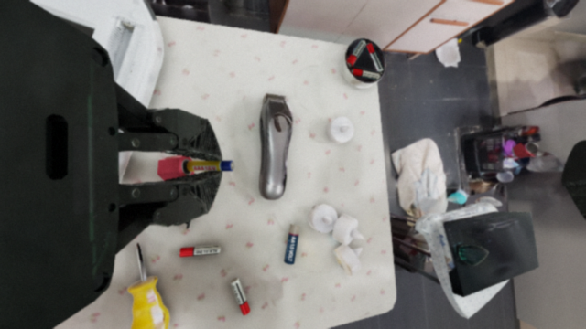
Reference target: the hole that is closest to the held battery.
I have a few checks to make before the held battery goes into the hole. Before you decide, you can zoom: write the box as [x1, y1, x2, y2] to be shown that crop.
[140, 110, 240, 210]
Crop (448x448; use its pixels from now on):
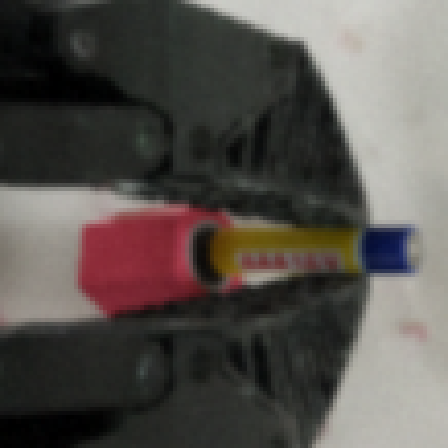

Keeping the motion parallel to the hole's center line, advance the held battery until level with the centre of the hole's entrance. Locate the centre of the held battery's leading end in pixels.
(216, 252)

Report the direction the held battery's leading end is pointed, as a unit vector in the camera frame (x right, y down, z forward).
[-0.98, 0.01, 0.18]

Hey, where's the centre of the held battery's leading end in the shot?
(223, 251)

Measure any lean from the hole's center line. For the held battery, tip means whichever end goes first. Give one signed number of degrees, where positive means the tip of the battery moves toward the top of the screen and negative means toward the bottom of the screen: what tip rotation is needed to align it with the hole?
-6

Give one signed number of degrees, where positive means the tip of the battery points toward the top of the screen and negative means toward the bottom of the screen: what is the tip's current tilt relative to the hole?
6

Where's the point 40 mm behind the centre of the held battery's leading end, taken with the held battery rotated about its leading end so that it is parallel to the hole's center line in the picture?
(399, 228)

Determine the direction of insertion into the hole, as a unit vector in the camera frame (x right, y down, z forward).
[-0.98, 0.12, 0.16]

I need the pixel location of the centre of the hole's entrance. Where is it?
(211, 255)
